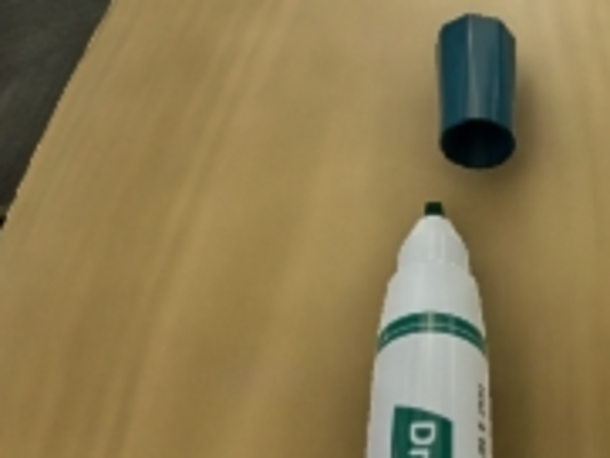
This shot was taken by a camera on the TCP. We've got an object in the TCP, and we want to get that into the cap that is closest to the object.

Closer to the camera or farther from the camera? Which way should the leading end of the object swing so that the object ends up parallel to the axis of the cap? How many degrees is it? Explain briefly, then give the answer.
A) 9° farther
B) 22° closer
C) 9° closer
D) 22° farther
Leading end at [435, 207]
50 mm back along its center line: [430, 413]
If it were straight, that would be at [426, 438]
The difference has a component of 22.2 px closer to the camera
At about 2.82 px/mm, that's 22.2 / 2.82 = 7.9 mm
Its back end leans asin(7.9 / 50) = 9° that way, so its leading end points farther from the camera
So: C
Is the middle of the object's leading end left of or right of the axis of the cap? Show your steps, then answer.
Leading end at [435, 207], cap at [477, 144]
Gap along the axis ≈ 11.5 mm
Pushed straight in, it lands at [436, 165]
Its miss has a component of 40.7 px left
Scale that way ≈ 5.23 px/mm
Offset = 40.7 / 5.23 = 7.8 mm
So: Left
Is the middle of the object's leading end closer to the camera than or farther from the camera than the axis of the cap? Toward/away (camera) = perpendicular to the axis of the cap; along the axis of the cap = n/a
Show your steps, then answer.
Leading end at [435, 207], cap at [477, 144]
Gap along the axis ≈ 11.5 mm
Pushed straight in, it lands at [436, 165]
Its miss has a component of 22.3 px farther from the camera
Scale that way ≈ 3.51 px/mm
Offset = 22.3 / 3.51 = 6.4 mm
So: Farther
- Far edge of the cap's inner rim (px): [476, 167]
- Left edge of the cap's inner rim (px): [442, 143]
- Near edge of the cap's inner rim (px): [478, 120]
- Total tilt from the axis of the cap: 9°
